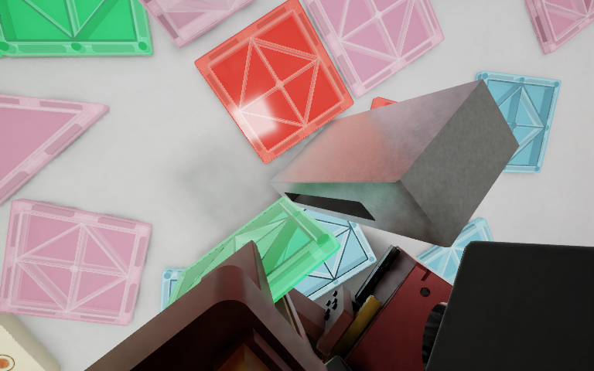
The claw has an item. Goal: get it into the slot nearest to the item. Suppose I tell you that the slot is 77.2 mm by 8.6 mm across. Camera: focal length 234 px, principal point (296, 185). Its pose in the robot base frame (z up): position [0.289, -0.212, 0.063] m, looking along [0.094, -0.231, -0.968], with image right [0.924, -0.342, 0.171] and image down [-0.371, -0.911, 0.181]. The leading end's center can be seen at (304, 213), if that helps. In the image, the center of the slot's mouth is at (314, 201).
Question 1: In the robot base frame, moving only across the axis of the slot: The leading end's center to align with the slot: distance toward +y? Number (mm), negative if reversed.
2.5
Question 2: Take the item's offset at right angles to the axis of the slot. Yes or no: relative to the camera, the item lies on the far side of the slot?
Yes
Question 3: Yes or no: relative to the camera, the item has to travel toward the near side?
Yes
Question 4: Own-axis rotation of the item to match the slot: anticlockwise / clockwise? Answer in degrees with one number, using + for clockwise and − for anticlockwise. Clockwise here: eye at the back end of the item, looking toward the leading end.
-2
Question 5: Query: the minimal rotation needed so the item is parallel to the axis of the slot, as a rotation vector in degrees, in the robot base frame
[-1, 8, 7]
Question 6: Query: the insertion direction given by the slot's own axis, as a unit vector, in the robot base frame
[0.90, 0.35, -0.24]
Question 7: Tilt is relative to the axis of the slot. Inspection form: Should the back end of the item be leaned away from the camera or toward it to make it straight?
The back end should be leaned 5° toward the camera.
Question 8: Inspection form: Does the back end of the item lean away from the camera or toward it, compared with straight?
The back end leans 5° away from the camera.
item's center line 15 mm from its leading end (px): (278, 232)
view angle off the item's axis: 84 degrees
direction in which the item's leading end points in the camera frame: [0.79, -0.59, 0.14]
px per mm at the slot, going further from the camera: 0.5
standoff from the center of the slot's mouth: 5.8 mm
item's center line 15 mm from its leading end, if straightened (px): (282, 236)
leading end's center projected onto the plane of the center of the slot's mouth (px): (312, 204)
